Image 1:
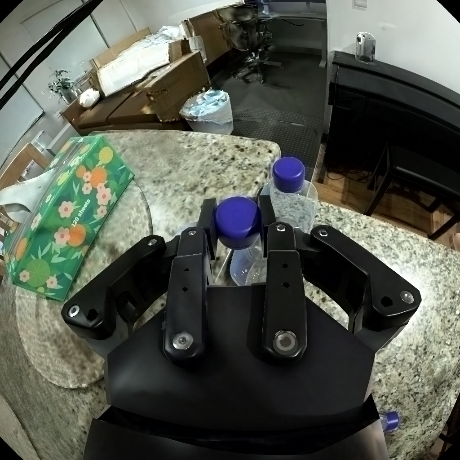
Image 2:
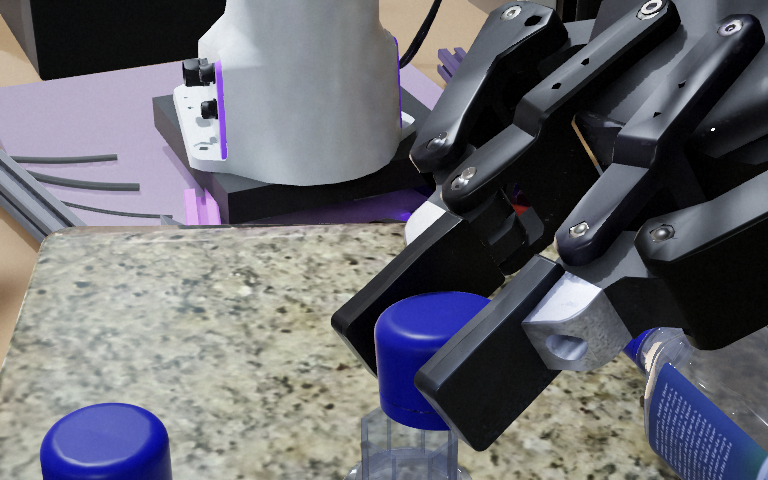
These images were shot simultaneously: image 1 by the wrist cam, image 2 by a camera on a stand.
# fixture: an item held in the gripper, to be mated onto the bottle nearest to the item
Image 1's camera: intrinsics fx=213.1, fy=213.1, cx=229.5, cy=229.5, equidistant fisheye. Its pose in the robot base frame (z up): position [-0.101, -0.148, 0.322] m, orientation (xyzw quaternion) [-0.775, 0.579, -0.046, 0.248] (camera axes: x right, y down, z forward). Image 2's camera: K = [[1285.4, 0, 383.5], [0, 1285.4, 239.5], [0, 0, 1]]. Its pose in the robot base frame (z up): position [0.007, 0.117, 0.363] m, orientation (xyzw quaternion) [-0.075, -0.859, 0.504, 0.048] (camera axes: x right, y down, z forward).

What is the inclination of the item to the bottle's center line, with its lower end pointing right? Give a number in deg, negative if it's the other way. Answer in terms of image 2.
5.2
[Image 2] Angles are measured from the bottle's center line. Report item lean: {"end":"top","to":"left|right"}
{"end":"top","to":"left"}
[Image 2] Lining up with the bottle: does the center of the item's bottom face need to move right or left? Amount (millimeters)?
left, 8 mm
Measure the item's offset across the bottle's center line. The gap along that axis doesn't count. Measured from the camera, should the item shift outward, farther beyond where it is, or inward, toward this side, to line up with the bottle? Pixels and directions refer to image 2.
Outward
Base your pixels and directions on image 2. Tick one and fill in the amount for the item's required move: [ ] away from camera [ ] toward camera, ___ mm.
Away from camera, 12 mm
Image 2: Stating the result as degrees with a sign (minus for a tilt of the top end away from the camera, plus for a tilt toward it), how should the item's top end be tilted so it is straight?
+8.5°
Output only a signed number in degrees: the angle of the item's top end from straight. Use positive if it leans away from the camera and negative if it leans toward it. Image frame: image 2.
8.5
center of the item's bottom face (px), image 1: [237, 229]
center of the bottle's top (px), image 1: [261, 237]
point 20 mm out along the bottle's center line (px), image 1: [259, 225]
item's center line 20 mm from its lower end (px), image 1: [237, 214]
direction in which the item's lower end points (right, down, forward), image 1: [0.04, 0.45, 0.89]
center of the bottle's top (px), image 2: [409, 428]
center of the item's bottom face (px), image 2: [446, 398]
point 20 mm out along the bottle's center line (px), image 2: [410, 357]
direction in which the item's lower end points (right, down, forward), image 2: [0.08, 0.93, 0.35]
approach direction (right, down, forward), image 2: [-0.01, 0.87, 0.49]
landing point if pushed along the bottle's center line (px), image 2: [444, 462]
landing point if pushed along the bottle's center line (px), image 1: [242, 240]
